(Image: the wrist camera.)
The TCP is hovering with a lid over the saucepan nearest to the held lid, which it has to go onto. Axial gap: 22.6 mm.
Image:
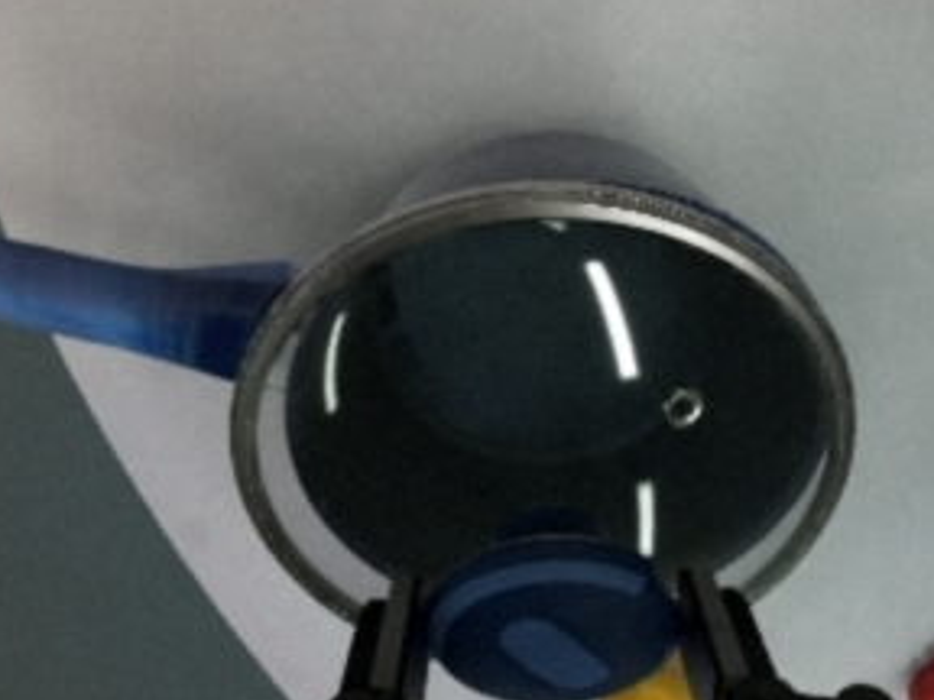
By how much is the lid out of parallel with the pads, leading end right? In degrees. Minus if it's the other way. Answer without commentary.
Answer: -1
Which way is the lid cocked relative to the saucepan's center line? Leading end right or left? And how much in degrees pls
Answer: right, 1°
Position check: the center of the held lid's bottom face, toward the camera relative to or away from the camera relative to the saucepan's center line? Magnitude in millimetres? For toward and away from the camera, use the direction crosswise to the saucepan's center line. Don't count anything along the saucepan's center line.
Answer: toward, 9 mm
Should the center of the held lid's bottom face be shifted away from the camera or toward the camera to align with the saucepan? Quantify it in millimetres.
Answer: away, 9 mm
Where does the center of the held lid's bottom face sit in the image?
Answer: (544, 484)
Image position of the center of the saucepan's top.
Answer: (568, 452)
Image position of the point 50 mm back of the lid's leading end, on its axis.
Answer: (554, 633)
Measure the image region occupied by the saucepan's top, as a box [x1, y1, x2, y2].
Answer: [284, 179, 838, 621]
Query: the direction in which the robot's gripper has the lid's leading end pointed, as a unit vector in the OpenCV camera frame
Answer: [-0.08, -0.50, 0.86]
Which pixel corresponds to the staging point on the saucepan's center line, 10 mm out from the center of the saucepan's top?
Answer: (571, 474)
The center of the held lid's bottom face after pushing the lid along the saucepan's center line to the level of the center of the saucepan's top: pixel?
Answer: (539, 432)
